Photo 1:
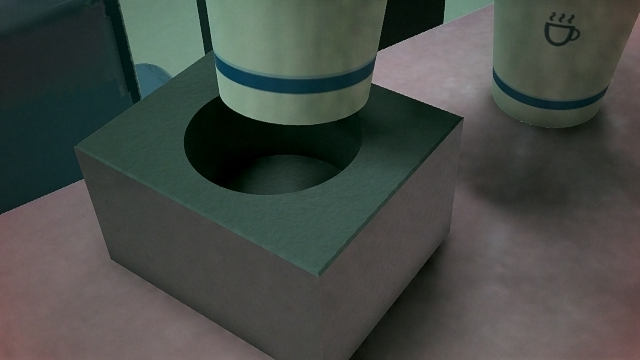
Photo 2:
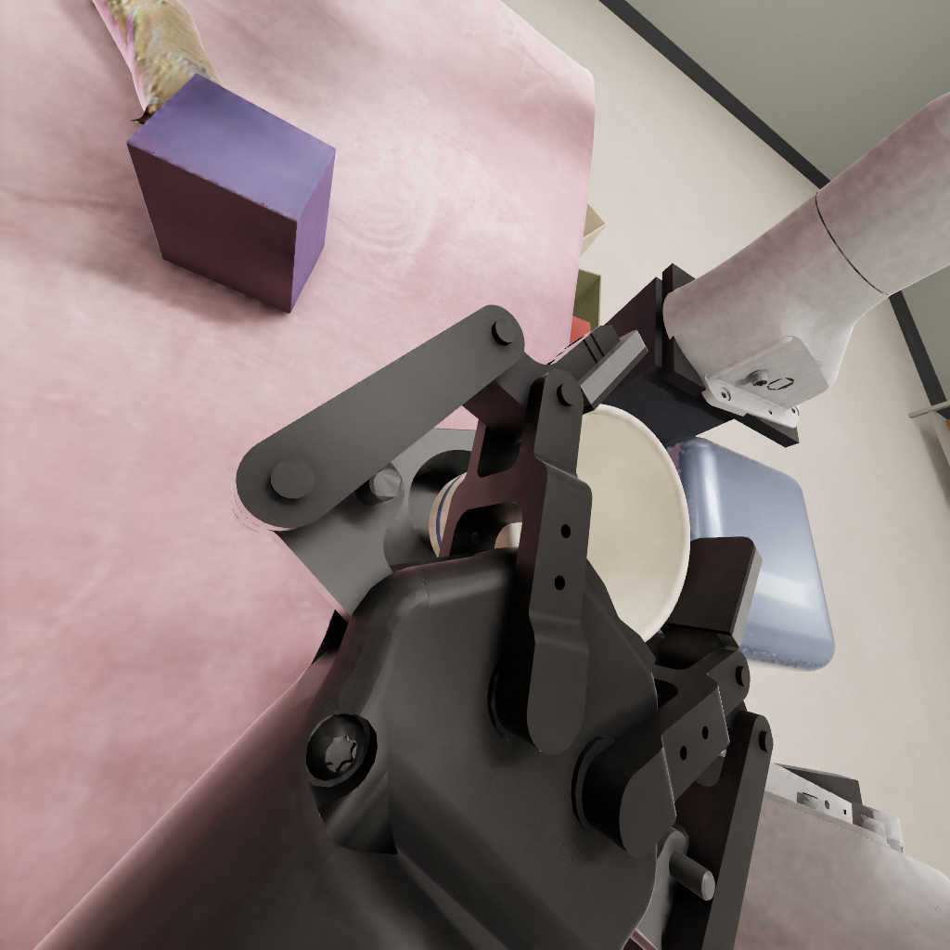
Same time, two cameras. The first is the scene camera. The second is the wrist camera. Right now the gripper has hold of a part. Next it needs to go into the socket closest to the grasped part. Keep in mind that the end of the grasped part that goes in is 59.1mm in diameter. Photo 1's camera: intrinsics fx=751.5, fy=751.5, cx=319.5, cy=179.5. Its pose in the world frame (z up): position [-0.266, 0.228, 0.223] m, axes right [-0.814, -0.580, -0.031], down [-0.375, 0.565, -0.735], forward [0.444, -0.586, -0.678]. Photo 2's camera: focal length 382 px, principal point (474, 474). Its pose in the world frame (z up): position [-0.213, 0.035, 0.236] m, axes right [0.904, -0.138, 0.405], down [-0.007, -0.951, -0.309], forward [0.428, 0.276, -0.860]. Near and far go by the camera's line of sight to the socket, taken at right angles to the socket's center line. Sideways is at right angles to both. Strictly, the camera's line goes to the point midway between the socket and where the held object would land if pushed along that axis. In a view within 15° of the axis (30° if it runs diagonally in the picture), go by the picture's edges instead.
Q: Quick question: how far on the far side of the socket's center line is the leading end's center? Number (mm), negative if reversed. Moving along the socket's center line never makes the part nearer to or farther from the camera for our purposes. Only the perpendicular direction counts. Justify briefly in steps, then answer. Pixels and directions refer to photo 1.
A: Photo 1: leading end at (294, 90), socket at (273, 132)
Photo 2: leading end at (478, 525), socket at (467, 505)
Let g be the gap along the axis, d the offset away from photo 1's camera, and s the offset to the right in photo 1
s ≈ 8.3 mm
In photo 1 it looks 13.8 mm out along the axis: 0.78 g + 0.63 d - 0.01 s = 13.8
In photo 2 it looks 11.0 mm across the axis (down is positive): 0.97 d + 0.24 s = 11.0
Solving: g = 10.3 mm, d = 9.3 mm
=> 9.3
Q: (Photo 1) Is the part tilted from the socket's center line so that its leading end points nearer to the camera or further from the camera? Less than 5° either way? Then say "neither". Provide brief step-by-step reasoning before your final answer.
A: Leading end at (294, 90)
30 mm back along its center line: (296, 7)
If it were straight, that would be at (289, 14)
The difference has a component of 8.7 px further from the camera
At about 1.58 px/mm, that's 8.7 / 1.58 = 5.5 mm
Its tail end leans asin(5.5 / 30) = 11° that way, so its leading end points nearer to the camera
=> nearer
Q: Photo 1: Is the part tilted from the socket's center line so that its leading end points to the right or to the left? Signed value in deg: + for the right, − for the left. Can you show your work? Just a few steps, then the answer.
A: Leading end at (294, 90)
30 mm back along its center line: (296, 7)
If it were straight, that would be at (289, 14)
The difference has a component of 7.8 px to the right
At about 3.1 px/mm, that's 7.8 / 3.1 = 2.5 mm
Its tail end leans asin(2.5 / 30) = 5° that way, so its leading end points to the left
=> -5
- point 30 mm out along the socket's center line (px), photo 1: (267, 59)
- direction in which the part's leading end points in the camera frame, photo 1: [-0.04, 0.85, 0.53]
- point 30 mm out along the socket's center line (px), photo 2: (492, 489)
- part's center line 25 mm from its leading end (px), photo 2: (506, 525)
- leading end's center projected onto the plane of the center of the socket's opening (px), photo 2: (469, 529)
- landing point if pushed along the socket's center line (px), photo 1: (295, 114)
